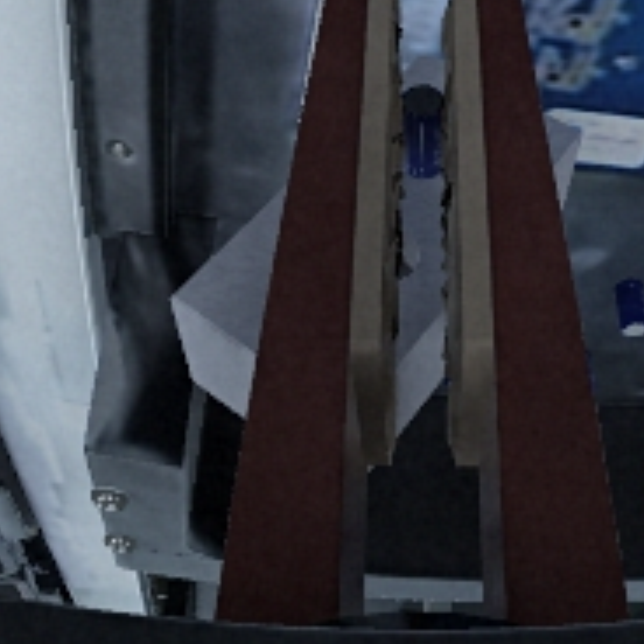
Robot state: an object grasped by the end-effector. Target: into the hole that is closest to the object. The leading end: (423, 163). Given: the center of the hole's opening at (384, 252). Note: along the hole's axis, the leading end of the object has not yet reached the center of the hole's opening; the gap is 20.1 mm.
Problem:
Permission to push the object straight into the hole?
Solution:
No. Swing the object's rear end 4° right and 5° away from the camera, pivoting on its leading end. Move the object 3.7 mm left and 1.8 mm away from the camera. Then slide it straight in.
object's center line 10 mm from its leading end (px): (422, 106)
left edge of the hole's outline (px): (348, 249)
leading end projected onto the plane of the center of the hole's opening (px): (413, 266)
